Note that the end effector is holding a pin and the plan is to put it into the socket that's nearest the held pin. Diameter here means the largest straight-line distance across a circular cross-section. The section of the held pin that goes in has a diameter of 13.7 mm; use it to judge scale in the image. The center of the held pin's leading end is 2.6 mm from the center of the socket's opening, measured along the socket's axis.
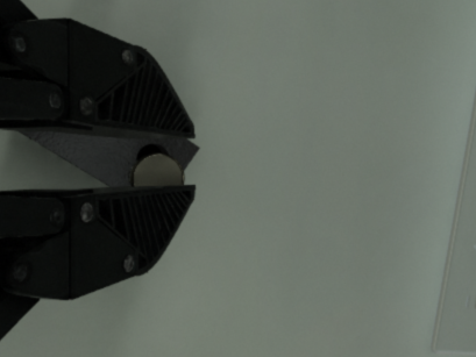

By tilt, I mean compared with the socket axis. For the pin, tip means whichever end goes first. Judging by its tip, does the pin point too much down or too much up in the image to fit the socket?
down
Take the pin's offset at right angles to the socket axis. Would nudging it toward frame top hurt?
No
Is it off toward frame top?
No
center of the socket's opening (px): (153,159)
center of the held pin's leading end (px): (144,176)
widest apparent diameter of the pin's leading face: 32 px
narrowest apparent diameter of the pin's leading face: 30 px
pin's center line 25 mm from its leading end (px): (148,177)
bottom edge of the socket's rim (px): (153,174)
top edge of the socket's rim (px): (153,143)
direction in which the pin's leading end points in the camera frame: [-0.40, 0.02, 0.91]
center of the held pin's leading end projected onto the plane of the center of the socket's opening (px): (143,176)
